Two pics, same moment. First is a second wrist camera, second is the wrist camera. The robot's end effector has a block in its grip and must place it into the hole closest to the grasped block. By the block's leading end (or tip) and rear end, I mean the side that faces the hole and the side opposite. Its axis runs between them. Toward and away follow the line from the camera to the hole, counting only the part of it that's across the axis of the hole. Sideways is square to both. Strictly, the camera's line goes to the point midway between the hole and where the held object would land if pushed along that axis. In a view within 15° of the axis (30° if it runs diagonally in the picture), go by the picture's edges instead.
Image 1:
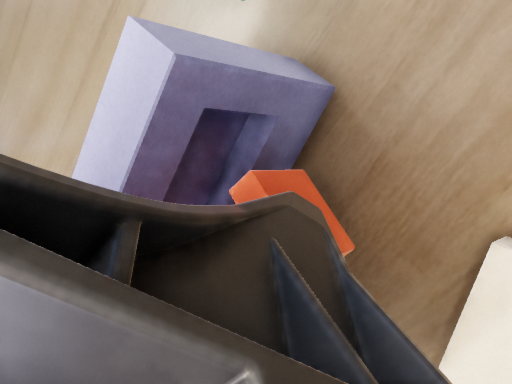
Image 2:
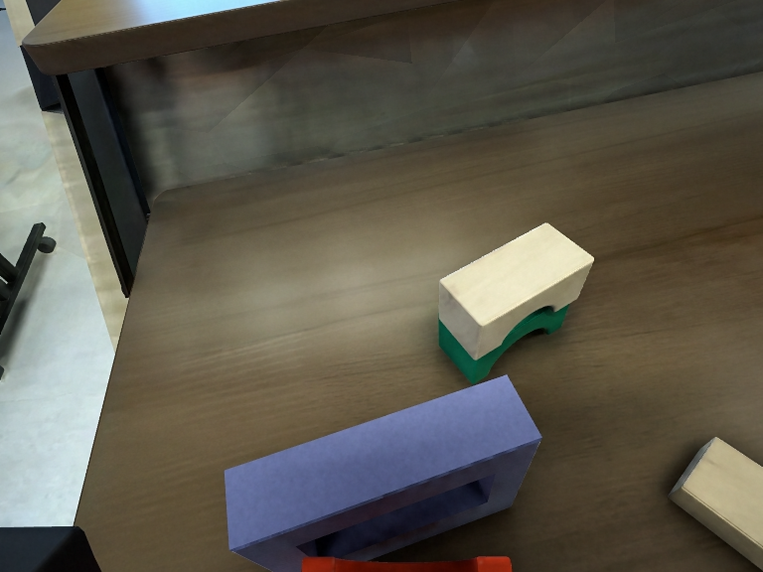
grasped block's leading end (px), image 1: [215, 226]
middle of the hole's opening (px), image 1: [203, 198]
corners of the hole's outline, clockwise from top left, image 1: [204, 107], [279, 116], [202, 264], [127, 279]
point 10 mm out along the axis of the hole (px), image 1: [221, 216]
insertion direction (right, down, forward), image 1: [-0.63, -0.59, 0.50]
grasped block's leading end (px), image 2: [405, 560]
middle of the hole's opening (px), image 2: [402, 522]
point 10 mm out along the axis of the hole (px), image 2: [412, 555]
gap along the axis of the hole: 11.2 mm
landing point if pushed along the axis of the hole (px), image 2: [393, 523]
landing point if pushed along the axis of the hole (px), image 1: [194, 204]
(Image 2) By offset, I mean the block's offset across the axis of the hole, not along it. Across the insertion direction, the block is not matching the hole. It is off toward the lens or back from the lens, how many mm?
Toward the lens, 2.4 mm.
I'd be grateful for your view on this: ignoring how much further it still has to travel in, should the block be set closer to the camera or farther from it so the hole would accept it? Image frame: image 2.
farther
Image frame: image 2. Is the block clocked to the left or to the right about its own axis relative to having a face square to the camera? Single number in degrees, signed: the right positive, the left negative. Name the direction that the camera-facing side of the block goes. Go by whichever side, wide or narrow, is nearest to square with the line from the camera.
1
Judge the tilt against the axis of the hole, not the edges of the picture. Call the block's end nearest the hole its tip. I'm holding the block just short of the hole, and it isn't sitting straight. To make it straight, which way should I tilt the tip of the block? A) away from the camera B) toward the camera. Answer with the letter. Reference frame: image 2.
A
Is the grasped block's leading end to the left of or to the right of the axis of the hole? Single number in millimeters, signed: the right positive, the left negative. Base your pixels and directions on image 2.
-2.7
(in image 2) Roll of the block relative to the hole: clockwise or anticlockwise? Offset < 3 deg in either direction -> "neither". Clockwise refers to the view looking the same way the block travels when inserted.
clockwise
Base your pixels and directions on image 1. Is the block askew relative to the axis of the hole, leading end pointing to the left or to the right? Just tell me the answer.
right
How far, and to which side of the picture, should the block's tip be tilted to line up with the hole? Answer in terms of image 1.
13° to the left
